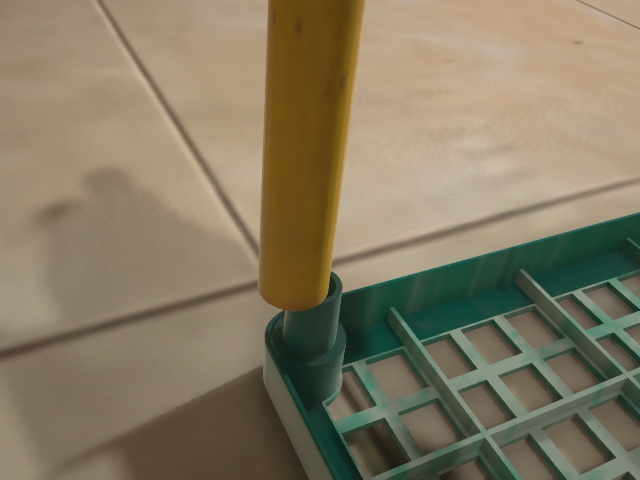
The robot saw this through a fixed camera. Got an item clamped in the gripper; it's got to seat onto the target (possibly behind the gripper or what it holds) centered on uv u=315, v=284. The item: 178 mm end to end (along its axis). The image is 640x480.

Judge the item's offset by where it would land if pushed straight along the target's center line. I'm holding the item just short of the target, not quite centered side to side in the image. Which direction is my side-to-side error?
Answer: Leftward.

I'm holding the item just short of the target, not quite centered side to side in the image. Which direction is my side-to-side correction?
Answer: Rightward.

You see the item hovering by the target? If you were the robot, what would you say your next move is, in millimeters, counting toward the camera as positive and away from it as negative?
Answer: -4 mm

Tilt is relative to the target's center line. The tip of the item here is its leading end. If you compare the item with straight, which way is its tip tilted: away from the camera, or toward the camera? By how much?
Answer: Toward the camera, 2 degrees

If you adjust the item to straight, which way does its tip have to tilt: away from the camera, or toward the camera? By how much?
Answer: Away from the camera, 2 degrees
